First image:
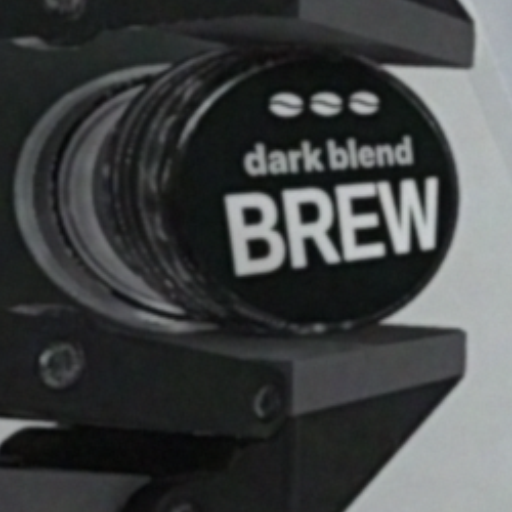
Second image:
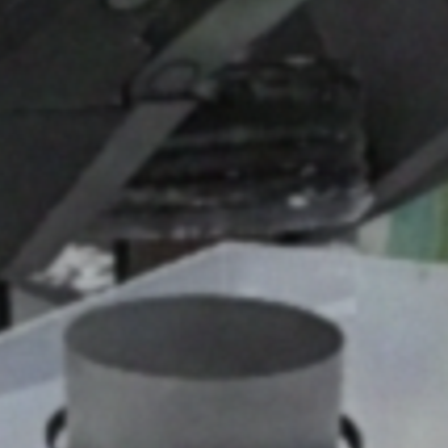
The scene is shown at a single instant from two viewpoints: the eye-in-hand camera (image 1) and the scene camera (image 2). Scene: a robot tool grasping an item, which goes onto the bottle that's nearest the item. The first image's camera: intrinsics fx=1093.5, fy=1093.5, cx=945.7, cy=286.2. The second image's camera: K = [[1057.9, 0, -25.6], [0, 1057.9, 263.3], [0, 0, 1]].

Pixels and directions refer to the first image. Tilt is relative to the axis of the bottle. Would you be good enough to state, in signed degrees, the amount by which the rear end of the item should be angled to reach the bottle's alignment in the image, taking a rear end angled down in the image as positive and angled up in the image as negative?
-3°
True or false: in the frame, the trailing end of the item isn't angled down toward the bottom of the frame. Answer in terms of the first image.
False
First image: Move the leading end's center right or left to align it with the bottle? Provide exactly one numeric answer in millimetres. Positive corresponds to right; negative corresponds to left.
0
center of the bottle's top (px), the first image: (236, 194)
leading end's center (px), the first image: (265, 190)
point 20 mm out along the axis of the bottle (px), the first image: (280, 188)
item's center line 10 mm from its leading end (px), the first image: (301, 191)
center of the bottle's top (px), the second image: (200, 331)
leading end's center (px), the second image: (199, 225)
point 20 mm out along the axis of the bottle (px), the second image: (200, 170)
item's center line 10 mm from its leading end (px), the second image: (195, 141)
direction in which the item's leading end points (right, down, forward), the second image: [0.07, 0.99, 0.09]
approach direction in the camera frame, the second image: [0.05, 0.97, 0.24]
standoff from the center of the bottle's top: 13 mm
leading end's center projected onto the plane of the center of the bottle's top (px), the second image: (199, 331)
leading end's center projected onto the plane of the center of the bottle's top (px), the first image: (236, 194)
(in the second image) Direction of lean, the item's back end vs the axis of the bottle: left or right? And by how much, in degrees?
3° left
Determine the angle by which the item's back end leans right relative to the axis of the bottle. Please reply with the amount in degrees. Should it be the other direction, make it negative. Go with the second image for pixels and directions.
-3
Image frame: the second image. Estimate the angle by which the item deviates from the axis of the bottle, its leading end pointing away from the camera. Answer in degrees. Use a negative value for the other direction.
-9
